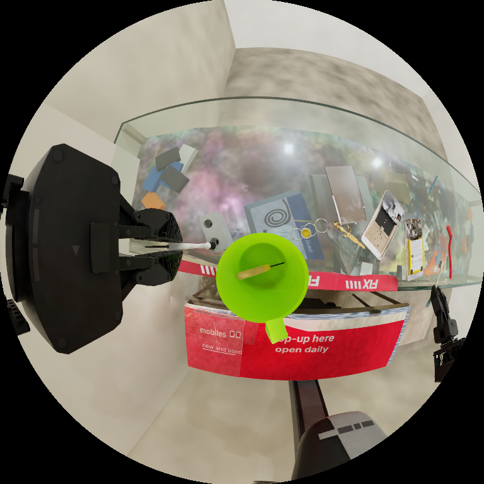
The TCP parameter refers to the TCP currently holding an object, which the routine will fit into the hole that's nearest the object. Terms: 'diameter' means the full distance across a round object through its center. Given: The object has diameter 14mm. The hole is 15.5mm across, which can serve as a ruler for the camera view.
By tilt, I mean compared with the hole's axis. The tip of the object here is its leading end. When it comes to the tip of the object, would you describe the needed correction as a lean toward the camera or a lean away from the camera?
Away
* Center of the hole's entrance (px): [214, 242]
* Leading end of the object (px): [212, 245]
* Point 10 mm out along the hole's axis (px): [212, 242]
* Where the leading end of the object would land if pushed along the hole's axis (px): [215, 245]
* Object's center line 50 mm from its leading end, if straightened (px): [200, 246]
